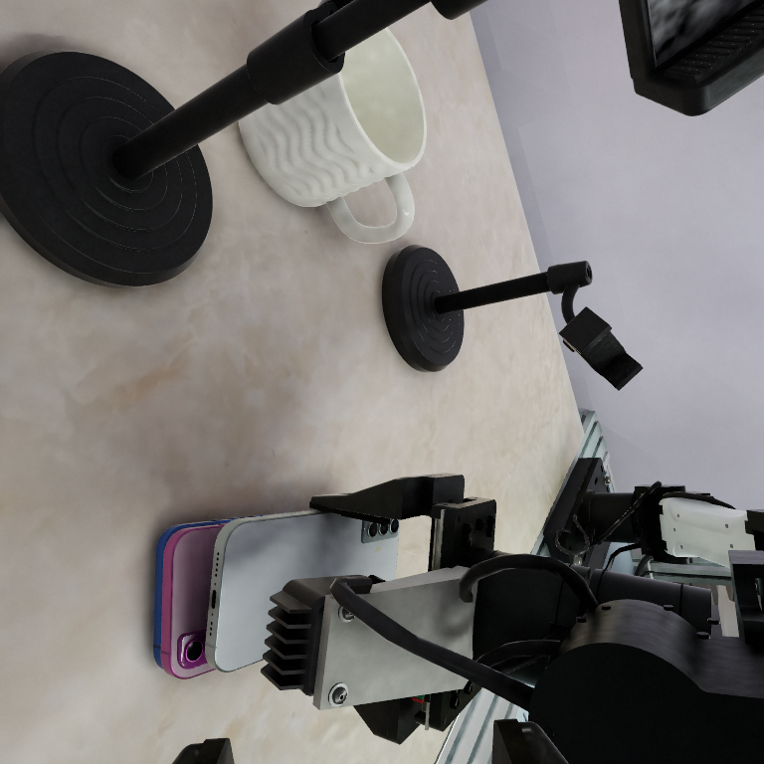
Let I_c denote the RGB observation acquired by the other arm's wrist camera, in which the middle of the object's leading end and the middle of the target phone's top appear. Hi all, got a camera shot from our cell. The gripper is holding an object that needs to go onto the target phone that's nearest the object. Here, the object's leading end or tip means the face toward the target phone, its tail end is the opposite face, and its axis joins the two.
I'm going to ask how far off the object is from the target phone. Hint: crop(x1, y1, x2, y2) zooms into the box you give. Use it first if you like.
crop(110, 314, 560, 764)
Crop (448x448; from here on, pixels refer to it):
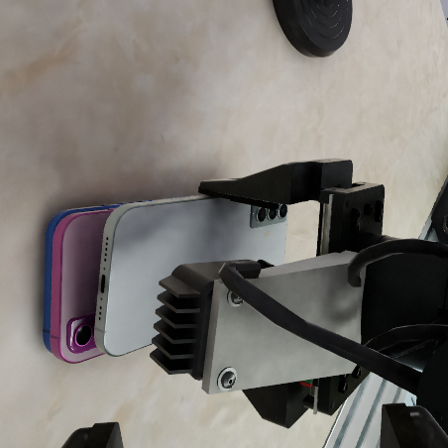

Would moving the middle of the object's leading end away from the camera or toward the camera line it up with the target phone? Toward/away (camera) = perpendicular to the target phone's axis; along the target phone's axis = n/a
toward

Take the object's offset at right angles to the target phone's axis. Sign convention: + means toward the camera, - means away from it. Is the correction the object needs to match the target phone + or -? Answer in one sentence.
The correction is +.

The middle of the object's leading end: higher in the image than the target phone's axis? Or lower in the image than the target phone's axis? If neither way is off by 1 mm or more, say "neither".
higher

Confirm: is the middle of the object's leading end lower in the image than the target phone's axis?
no

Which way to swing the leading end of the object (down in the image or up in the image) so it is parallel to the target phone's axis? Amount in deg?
down, 7 degrees

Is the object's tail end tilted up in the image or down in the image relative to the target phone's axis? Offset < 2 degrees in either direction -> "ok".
down

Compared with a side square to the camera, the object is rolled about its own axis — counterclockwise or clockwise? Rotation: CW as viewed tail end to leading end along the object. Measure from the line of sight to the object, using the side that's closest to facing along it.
counterclockwise

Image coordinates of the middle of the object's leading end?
[203, 256]

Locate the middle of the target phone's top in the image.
[172, 266]

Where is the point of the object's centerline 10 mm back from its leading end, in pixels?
[216, 260]

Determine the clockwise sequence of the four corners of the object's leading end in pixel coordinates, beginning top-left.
[104, 205], [280, 186], [272, 293], [90, 359]

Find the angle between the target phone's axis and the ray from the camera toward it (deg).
45 degrees

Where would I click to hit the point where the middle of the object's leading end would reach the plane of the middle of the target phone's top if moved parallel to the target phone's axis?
[181, 254]

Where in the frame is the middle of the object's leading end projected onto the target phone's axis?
[193, 268]
